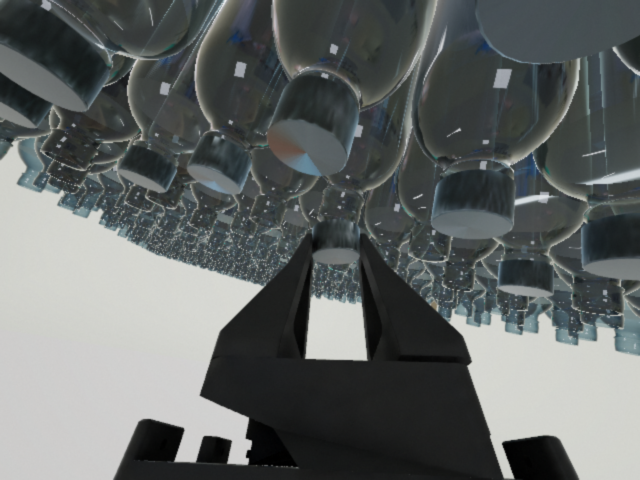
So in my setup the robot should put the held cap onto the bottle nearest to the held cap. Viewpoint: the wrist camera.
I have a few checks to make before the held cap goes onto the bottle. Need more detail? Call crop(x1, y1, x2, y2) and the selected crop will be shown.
crop(280, 190, 380, 290)
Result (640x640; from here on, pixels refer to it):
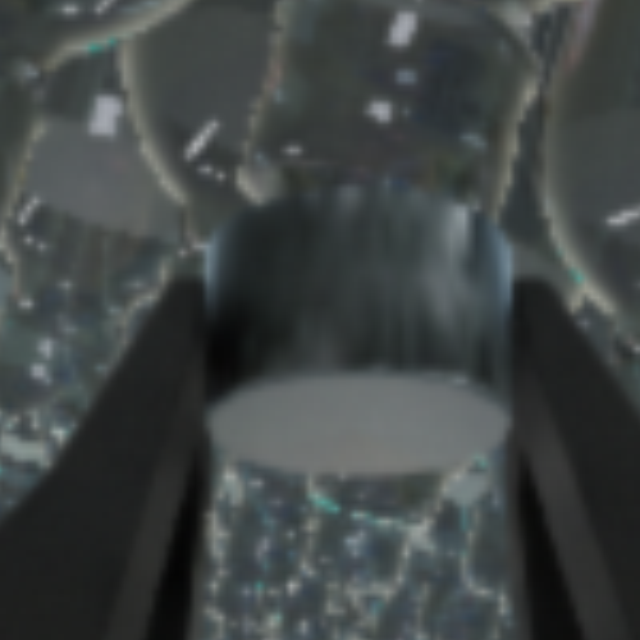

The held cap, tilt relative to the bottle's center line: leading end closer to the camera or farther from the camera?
Farther

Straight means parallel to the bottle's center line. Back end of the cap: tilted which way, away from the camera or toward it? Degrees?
Toward the camera, 8°

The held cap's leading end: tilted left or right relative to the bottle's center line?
Left

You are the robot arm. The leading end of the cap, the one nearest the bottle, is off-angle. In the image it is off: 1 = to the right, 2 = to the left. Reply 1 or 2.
2
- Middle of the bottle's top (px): [363, 211]
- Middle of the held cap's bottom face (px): [356, 257]
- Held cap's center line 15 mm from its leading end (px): [357, 409]
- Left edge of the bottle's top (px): [236, 178]
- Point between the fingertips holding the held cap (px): [357, 326]
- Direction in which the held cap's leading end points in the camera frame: [0.02, -0.92, 0.40]
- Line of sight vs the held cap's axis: 64°
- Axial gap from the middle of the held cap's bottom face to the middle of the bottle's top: 4.6 mm
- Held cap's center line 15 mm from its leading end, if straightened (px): [316, 409]
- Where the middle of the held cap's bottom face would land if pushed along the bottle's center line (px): [368, 212]
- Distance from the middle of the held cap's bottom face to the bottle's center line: 0.5 mm
